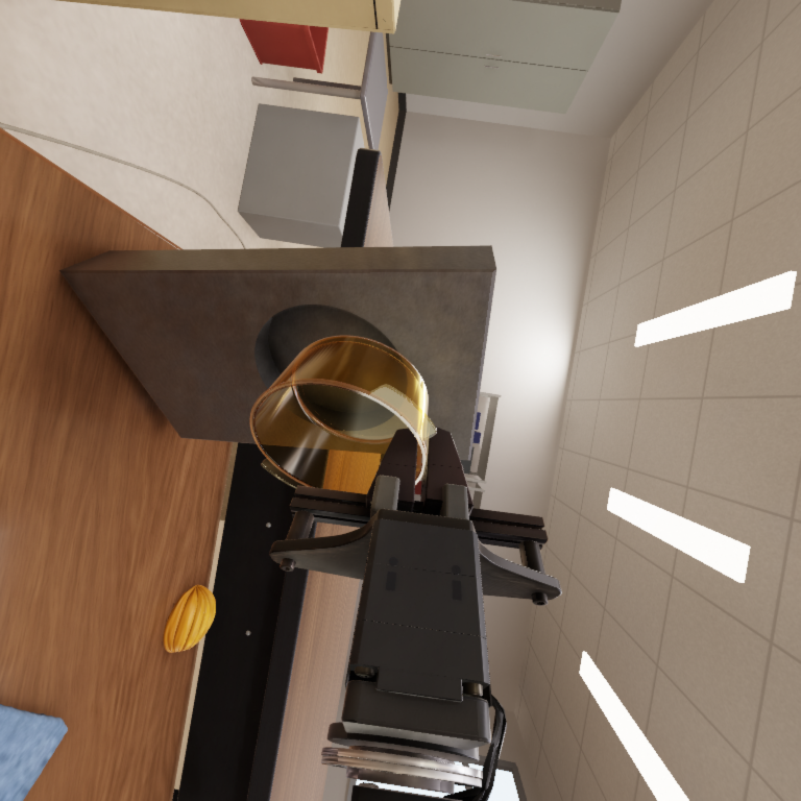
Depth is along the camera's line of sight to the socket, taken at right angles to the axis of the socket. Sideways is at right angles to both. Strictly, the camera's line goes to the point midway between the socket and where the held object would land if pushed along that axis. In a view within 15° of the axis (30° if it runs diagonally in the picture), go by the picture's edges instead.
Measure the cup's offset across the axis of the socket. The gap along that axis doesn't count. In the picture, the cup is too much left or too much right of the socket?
Too much right
